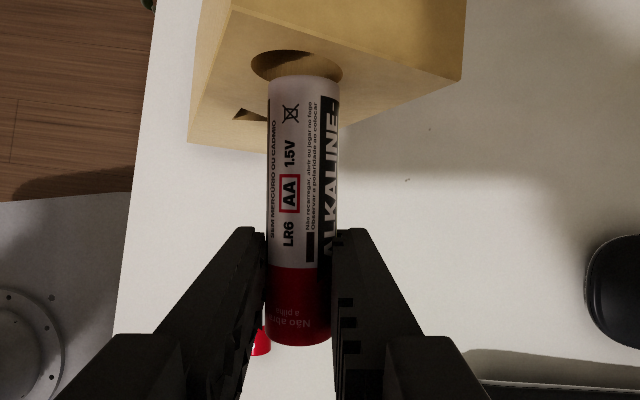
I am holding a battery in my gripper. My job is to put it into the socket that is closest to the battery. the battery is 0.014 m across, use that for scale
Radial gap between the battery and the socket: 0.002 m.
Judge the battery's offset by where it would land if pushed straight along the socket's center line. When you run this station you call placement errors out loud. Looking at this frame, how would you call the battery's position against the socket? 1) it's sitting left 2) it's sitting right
2
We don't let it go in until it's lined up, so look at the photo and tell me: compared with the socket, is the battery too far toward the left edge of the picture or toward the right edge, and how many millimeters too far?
Toward the right edge, 1.5 mm
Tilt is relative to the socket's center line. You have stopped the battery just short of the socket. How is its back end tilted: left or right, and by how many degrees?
Right, 4°
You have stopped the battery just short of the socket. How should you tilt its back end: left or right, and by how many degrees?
Left, 4°
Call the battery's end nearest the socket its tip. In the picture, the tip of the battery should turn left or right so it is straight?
right
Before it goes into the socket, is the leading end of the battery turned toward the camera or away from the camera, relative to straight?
toward
